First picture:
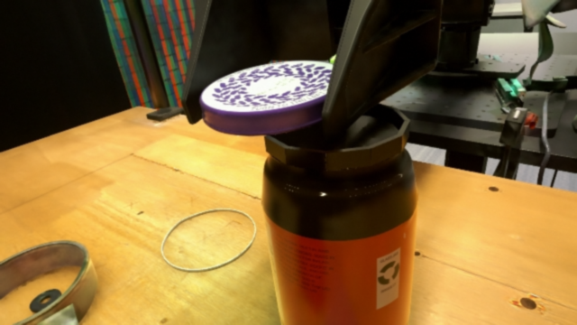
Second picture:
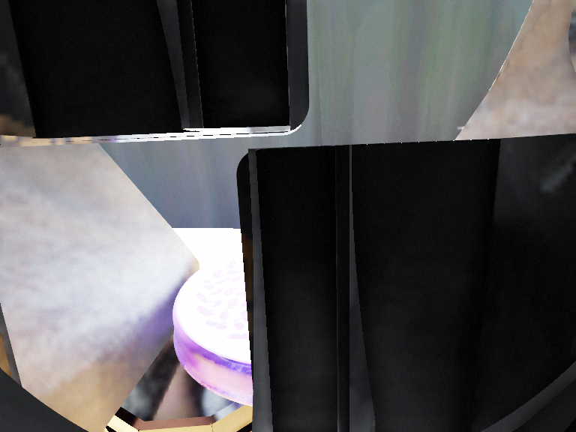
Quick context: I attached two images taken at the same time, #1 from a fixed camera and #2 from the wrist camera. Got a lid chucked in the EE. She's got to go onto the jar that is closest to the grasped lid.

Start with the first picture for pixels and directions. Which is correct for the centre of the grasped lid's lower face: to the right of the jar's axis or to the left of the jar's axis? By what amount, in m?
0.0241 m left
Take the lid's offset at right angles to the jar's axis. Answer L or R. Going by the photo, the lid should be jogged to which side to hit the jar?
R
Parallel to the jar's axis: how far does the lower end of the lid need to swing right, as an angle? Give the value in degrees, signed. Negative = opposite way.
-2
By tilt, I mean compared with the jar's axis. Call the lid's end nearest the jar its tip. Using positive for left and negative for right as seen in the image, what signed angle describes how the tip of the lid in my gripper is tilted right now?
-2°
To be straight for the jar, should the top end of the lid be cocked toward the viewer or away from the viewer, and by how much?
Away from the viewer, 4°
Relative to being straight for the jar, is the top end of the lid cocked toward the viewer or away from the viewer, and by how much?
Toward the viewer, 4°
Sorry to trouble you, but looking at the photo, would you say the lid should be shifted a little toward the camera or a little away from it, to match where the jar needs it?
toward
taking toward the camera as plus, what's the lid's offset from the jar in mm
-13.5 mm
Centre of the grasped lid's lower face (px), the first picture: (276, 102)
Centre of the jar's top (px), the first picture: (333, 121)
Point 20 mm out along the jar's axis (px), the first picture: (331, 73)
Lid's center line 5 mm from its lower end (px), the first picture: (274, 91)
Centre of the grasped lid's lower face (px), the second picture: (291, 310)
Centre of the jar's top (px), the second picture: (203, 330)
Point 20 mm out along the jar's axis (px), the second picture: (193, 275)
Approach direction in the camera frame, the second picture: [0.04, 0.93, 0.36]
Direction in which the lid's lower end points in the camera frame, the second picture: [0.04, 0.96, 0.29]
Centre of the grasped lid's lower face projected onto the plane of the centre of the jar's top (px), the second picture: (292, 327)
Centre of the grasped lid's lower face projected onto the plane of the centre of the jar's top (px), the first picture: (278, 115)
